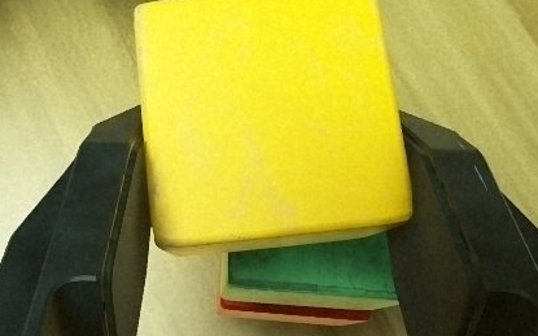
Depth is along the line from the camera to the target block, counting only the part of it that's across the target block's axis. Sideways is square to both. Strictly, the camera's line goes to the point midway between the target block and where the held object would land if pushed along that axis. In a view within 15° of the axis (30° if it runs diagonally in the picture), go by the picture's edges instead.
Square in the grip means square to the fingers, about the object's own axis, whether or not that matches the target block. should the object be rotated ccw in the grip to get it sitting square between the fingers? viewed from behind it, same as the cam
no
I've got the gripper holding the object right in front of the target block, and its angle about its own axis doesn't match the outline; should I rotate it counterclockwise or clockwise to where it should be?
Rotate it 10° clockwise.
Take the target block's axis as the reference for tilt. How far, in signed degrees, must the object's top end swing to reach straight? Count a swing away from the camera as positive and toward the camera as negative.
+6°
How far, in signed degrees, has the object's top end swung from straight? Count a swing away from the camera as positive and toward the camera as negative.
-6°
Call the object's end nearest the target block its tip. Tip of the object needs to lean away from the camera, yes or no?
No
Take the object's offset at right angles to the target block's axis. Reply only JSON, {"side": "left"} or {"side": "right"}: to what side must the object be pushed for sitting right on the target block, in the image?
{"side": "right"}
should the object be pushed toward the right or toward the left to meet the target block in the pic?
toward the right
